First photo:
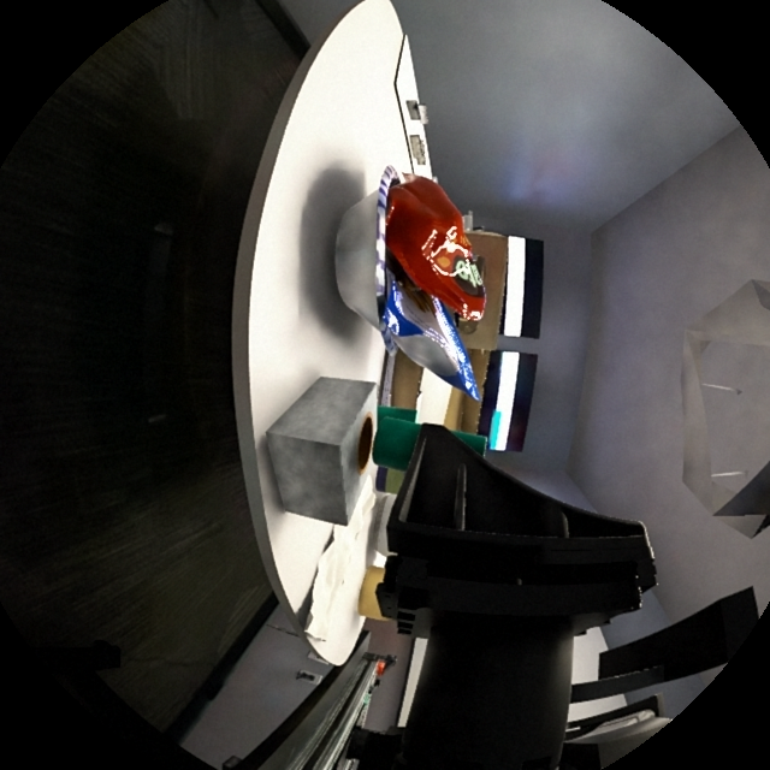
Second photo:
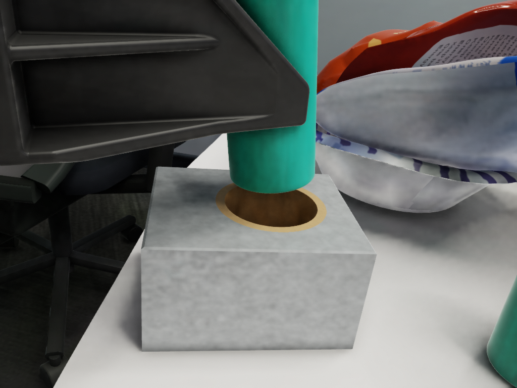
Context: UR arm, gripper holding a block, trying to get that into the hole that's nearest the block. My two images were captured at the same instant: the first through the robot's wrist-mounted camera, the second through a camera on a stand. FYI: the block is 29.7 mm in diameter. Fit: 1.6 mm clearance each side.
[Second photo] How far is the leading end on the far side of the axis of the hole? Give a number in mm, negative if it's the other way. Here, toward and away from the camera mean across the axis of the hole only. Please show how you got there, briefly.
The second photo: leading end at (272, 174), hole at (271, 203)
The first photo: leading end at (380, 440), hole at (366, 443)
Let g be the gap along the axis, d the offset away from the second photo's camera, and s the offset to the right in the second photo
s ≈ -0.9 mm
In the second photo it looks 9.9 mm out along the axis: 0.89 g + 0.46 d = 9.9
In the first photo it looks -2.8 mm across the axis (down is positive): -0.9 d - 0.43 s = -2.8
Solving: g = 9.3 mm, d = 3.5 mm
Answer: 3.5
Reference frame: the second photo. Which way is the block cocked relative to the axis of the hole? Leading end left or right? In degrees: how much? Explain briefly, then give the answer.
Leading end at (272, 174)
50 mm back along its center line: (268, 24)
If it were straight, that would be at (291, 25)
The difference has a component of 23.0 px left
At about 3.31 px/mm, that's 23.0 / 3.31 = 6.9 mm
Its rear end leans asin(6.9 / 50) = 8° that way, so its leading end points right
Answer: right, 8°
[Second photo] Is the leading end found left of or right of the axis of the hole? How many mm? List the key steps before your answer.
Leading end at (272, 174), hole at (271, 203)
Gap along the axis ≈ 9.3 mm
Pushed straight in, it lands at (269, 198)
Its miss has a component of 2.4 px left
Scale that way ≈ 2.81 px/mm
Offset = 2.4 / 2.81 = 0.9 mm
Answer: left, 0.9 mm
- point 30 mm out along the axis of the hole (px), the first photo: (415, 450)
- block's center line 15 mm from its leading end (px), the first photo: (405, 446)
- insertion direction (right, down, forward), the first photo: [-0.98, -0.10, 0.19]
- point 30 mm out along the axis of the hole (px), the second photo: (281, 121)
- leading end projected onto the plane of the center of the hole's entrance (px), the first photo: (365, 438)
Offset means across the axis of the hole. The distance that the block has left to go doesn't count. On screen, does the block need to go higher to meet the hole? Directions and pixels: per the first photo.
No
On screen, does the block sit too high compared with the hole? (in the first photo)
Yes
